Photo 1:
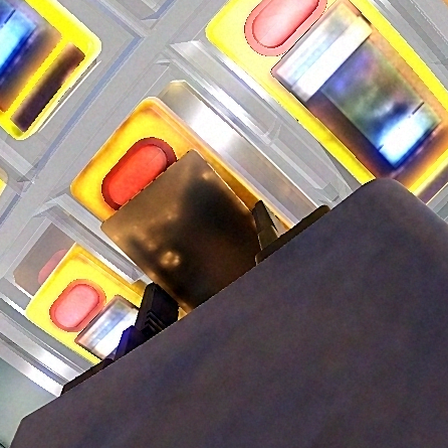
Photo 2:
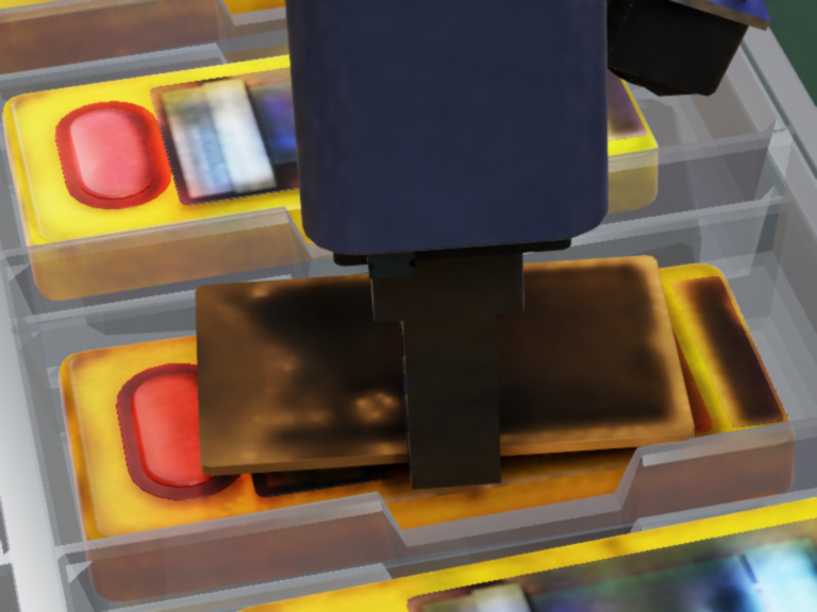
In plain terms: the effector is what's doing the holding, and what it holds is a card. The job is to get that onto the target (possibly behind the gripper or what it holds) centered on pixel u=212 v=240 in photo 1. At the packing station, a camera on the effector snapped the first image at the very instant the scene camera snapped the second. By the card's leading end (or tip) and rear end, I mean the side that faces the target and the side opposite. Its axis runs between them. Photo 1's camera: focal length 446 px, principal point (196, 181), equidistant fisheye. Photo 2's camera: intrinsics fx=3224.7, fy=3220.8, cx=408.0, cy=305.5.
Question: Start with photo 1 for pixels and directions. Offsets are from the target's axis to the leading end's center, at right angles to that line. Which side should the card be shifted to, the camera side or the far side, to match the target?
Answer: The camera side, 4.5 mm.
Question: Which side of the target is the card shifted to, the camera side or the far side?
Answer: The far side, 4.5 mm.
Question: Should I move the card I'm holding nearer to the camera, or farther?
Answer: I should move it nearer.
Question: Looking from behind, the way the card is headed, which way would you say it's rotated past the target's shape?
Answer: Clockwise.
